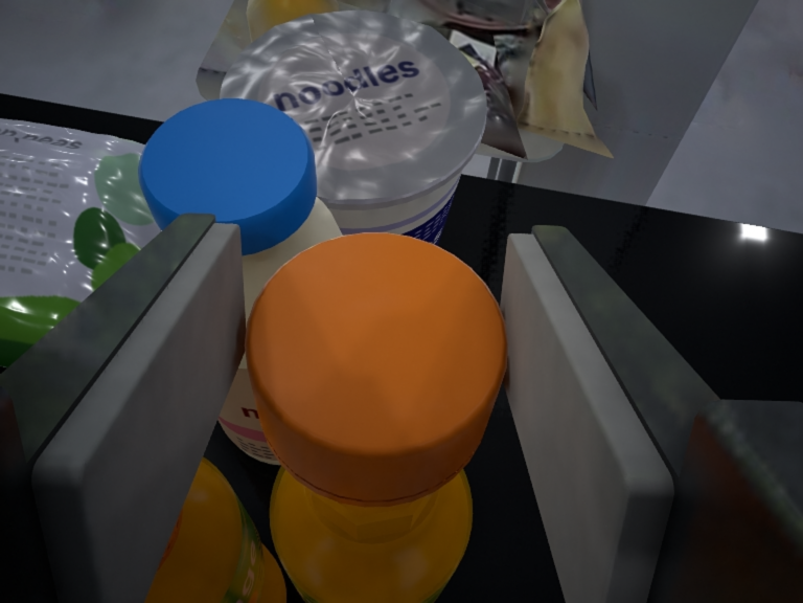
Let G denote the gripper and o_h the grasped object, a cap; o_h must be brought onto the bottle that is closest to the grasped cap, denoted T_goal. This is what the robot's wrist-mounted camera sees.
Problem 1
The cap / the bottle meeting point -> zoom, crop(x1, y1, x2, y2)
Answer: crop(220, 203, 620, 603)
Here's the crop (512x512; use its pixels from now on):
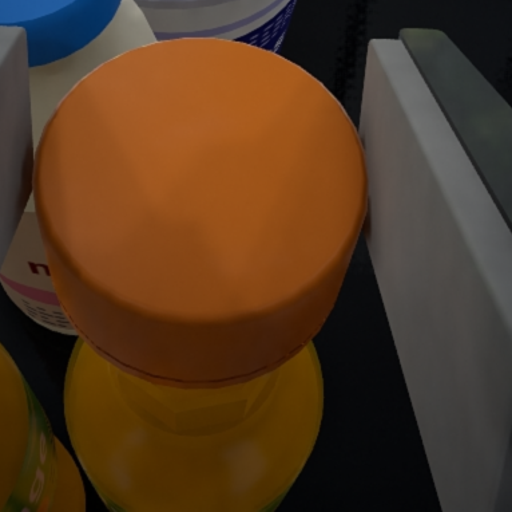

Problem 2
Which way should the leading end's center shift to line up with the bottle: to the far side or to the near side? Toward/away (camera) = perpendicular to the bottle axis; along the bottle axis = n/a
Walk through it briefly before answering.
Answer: Leading end at (198, 245), bottle at (196, 320)
Gap along the axis ≈ 35.9 mm
Pushed straight on, it lands at (195, 341)
Its miss has a component of 21.2 px to the near side
Scale that way ≈ 6.67 px/mm
Offset = 21.2 / 6.67 = 3.2 mm
So: Far side

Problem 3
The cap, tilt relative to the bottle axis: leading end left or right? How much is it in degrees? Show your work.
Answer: Leading end at (198, 245)
10 mm back along its center line: (200, 201)
If it were straight, that would be at (199, 206)
The difference has a component of 1.5 px right
At about 9.87 px/mm, that's 1.5 / 9.87 = 0.2 mm
Its rear end leans asin(0.2 / 10) = 1° that way, so its leading end points left
So: Left, 1°

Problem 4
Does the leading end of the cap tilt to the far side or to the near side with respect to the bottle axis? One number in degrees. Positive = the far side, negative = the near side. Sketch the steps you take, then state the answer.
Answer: Leading end at (198, 245)
10 mm back along its center line: (200, 201)
If it were straight, that would be at (199, 206)
The difference has a component of 5.0 px to the far side
At about 8.96 px/mm, that's 5.0 / 8.96 = 0.6 mm
Its rear end leans asin(0.6 / 10) = 3° that way, so its leading end points to the near side
So: -3

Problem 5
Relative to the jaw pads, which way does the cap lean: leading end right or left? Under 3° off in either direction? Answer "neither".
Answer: neither
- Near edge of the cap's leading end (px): (194, 391)
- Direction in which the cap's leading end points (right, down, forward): [-0.06, 0.56, 0.83]
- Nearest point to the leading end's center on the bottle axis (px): (198, 218)
